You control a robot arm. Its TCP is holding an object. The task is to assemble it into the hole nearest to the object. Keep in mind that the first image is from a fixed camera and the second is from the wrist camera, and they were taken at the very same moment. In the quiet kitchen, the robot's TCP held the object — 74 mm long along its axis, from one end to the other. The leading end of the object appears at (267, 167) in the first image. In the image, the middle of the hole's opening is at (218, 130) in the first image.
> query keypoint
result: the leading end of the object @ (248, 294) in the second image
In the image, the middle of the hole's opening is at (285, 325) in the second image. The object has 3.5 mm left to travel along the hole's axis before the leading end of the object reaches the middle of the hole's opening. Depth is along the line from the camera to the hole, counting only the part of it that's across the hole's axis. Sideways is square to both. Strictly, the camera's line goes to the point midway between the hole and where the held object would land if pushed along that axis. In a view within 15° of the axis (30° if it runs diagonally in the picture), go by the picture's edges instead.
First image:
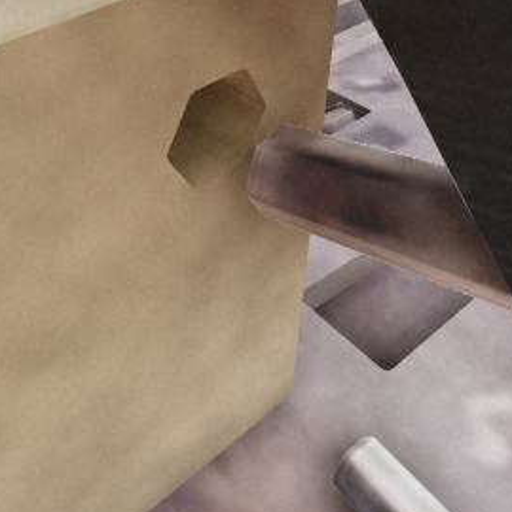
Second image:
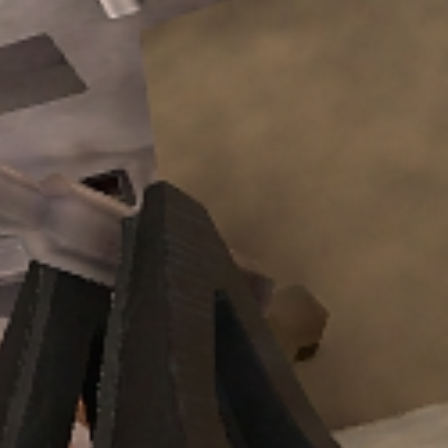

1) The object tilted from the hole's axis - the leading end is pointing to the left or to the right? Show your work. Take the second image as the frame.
Leading end at (248, 294)
50 mm back along its center line: (63, 223)
If it were straight, that would be at (139, 151)
The difference has a component of 86.6 px to the left
At about 7.53 px/mm, that's 86.6 / 7.53 = 11.5 mm
Its back end leans asin(11.5 / 50) = 13° that way, so its leading end points to the right
So: Right
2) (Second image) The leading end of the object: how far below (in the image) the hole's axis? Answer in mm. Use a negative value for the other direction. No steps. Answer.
-5.6
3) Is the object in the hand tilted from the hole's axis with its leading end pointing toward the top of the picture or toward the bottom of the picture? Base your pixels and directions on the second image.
Up
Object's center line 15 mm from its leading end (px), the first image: (398, 209)
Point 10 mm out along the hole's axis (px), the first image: (285, 174)
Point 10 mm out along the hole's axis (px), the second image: (269, 305)
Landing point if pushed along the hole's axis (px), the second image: (254, 302)
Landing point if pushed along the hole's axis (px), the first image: (246, 153)
